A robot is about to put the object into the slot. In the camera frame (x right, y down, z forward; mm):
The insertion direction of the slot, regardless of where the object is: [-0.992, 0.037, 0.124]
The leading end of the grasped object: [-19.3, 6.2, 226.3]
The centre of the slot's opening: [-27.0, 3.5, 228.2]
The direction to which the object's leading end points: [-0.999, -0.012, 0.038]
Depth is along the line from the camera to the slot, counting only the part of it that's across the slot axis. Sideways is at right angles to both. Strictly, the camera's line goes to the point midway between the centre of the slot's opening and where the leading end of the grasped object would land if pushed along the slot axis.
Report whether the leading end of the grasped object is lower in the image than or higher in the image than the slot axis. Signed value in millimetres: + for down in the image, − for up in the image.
3.0

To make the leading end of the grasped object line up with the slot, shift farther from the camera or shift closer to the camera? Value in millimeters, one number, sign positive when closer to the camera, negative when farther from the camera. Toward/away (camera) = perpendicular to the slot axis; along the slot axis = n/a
-0.9

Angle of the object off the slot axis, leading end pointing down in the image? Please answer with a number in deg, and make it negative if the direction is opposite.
-3

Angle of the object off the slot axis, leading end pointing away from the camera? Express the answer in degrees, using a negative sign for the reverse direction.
-5
